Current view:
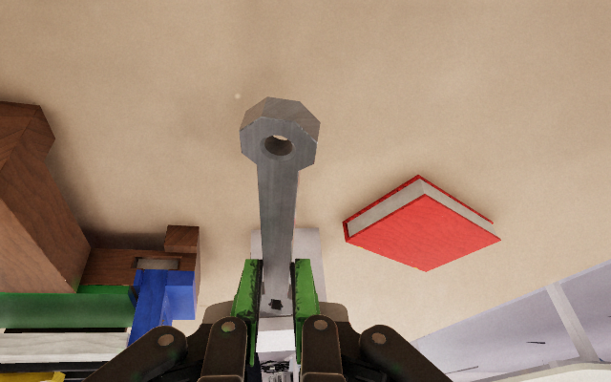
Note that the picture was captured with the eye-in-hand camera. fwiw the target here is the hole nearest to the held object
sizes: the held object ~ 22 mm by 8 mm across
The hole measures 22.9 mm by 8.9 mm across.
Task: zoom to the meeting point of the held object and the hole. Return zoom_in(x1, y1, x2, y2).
zoom_in(230, 230, 340, 340)
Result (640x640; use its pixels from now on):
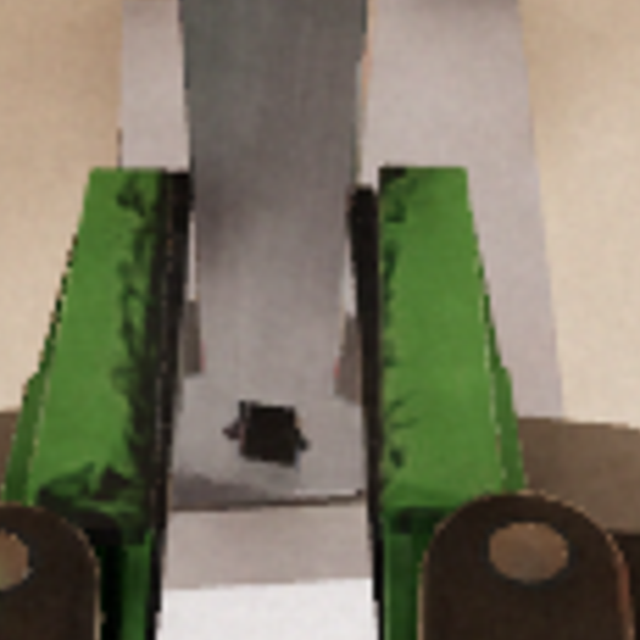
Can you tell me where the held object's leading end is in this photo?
[273, 446]
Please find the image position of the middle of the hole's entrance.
[262, 460]
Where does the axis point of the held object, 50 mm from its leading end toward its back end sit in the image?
[277, 256]
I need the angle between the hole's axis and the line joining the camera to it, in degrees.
18°
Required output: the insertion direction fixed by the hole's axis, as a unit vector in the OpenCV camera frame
[-0.06, 0.60, 0.80]
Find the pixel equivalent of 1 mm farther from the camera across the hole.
8.8
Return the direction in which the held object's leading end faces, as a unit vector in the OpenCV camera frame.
[-0.07, 0.59, 0.81]
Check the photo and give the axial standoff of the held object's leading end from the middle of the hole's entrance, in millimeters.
22.9 mm
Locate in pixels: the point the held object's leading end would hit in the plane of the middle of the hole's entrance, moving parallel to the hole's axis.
[274, 514]
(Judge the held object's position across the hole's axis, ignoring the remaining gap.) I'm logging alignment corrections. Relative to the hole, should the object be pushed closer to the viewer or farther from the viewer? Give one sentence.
It should be pushed farther from the viewer.
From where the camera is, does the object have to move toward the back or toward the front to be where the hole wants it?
back
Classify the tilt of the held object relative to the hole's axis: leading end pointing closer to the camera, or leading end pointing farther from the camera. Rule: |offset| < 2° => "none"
none
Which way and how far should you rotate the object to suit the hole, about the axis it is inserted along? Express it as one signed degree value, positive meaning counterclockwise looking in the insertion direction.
+12°
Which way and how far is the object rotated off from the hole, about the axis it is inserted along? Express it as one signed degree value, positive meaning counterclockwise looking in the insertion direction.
-12°
